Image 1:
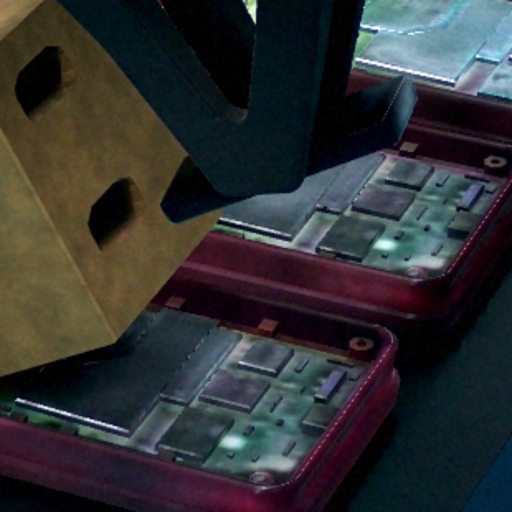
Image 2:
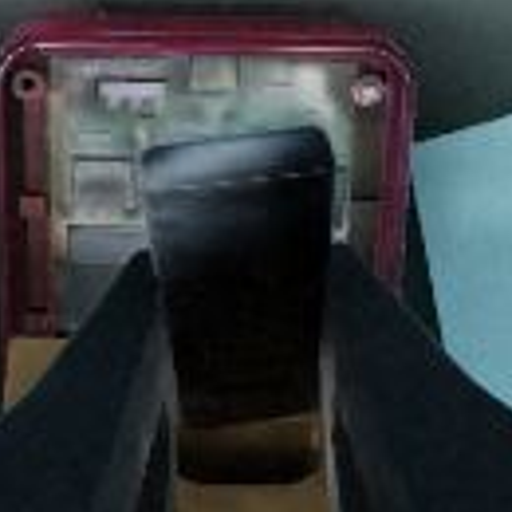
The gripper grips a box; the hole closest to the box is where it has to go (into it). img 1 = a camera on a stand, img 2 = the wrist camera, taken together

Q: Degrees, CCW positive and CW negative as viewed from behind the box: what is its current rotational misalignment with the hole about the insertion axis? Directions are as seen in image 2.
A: 7.3°
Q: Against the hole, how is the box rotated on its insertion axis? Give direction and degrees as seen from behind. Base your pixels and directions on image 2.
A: Anticlockwise 7.3°
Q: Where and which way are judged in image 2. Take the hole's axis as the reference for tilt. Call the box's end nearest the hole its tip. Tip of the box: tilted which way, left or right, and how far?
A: 3.8° to the right
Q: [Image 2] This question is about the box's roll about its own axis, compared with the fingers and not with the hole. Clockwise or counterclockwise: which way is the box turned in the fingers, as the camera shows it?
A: counterclockwise
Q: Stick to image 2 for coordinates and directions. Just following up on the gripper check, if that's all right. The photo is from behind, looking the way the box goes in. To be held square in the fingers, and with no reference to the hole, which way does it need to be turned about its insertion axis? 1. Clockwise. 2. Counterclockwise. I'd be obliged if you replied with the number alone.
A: 1
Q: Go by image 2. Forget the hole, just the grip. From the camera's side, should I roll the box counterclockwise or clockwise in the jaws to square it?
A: clockwise
